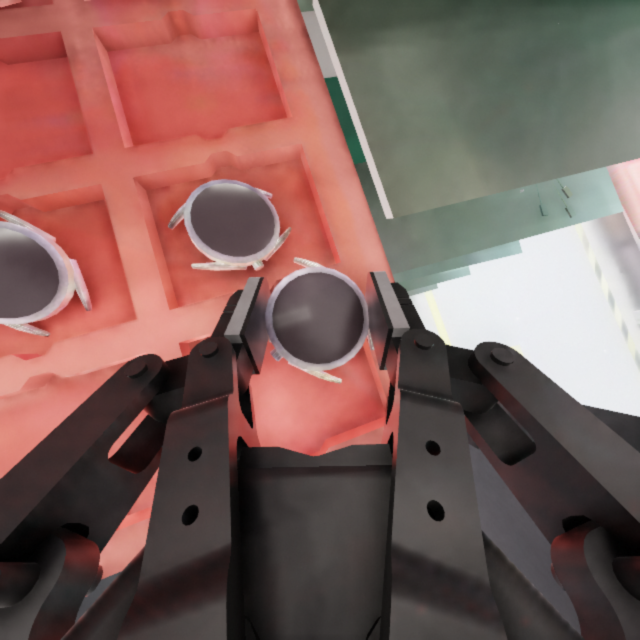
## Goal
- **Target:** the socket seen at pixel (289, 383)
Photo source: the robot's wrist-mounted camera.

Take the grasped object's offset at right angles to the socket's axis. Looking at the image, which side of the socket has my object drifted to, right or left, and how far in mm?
Right, 12.5 mm
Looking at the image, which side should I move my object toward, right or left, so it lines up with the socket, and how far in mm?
Left, 12.5 mm
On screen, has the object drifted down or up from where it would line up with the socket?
Up
